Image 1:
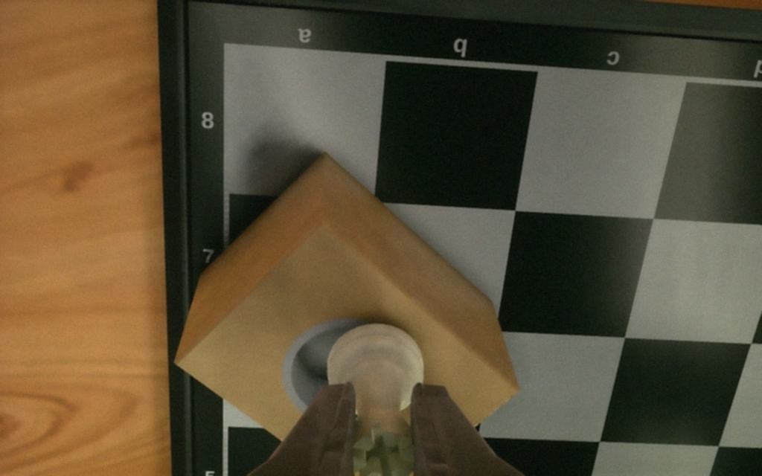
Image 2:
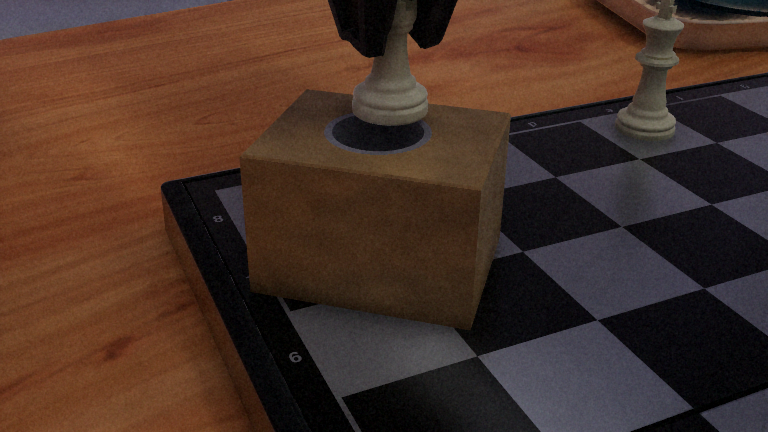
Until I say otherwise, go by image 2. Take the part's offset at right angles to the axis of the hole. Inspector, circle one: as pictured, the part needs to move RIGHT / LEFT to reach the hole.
Left

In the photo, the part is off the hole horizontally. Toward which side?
The right side

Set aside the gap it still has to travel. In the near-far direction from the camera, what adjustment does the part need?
Move it nearer the camera.

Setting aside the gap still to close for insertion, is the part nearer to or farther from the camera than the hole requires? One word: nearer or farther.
farther

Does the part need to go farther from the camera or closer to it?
Closer to the camera, by 6.1 mm.
